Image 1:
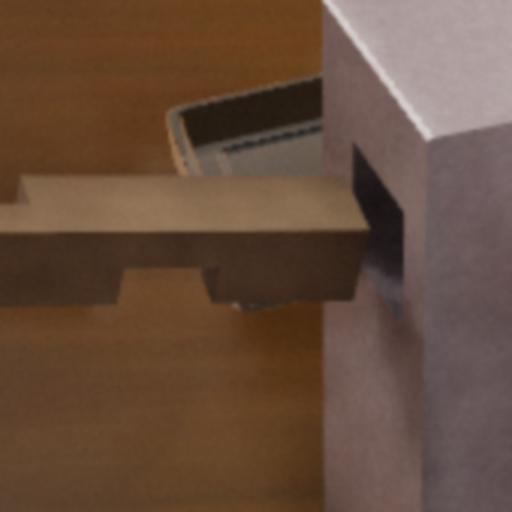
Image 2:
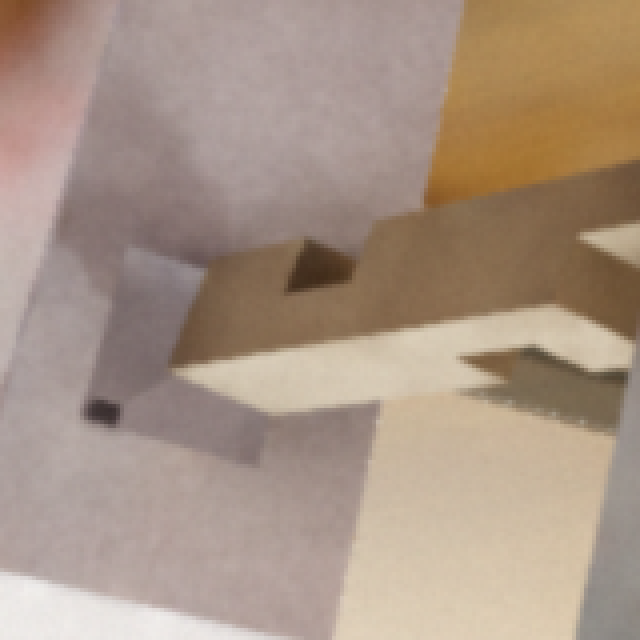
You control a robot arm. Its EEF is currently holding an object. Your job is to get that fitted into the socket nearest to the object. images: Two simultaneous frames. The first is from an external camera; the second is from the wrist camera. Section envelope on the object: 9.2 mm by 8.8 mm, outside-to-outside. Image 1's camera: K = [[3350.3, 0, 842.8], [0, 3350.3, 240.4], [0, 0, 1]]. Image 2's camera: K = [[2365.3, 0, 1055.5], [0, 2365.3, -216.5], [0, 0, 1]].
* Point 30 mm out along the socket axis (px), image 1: [82, 293]
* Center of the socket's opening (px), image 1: [377, 233]
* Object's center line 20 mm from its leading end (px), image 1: [153, 240]
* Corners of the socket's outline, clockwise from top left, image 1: [353, 140], [404, 212], [402, 326], [352, 252]
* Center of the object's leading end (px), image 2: [241, 336]
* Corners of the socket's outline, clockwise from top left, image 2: [128, 244], [297, 299], [257, 468], [79, 418]

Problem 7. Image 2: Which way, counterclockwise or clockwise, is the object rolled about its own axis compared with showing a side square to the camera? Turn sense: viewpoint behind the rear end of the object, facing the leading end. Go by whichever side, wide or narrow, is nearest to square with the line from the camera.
Clockwise

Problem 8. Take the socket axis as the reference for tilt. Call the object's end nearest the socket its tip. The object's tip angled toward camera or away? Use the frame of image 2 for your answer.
away
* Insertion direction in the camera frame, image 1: [0.88, -0.19, 0.43]
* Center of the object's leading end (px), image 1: [349, 238]
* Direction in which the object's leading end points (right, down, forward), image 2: [-0.71, 0.24, 0.66]
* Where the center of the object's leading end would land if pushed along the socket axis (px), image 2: [228, 344]

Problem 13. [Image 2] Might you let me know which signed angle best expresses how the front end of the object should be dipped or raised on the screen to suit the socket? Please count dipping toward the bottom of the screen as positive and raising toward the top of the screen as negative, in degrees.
+10.0°
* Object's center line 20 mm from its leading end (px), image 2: [377, 311]
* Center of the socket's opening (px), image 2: [193, 356]

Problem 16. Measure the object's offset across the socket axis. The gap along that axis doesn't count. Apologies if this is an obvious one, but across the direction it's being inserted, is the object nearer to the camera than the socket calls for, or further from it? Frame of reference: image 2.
further

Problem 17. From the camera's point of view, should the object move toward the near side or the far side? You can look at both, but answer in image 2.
Toward the near side.
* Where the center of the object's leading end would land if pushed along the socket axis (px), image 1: [368, 234]

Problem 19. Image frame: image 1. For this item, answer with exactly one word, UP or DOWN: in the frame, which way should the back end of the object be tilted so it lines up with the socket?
DOWN

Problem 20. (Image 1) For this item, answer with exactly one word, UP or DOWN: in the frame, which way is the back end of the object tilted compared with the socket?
UP

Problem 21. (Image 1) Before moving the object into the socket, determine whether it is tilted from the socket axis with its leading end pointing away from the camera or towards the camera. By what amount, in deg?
2.2° away

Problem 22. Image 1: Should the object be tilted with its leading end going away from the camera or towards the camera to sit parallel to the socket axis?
Towards
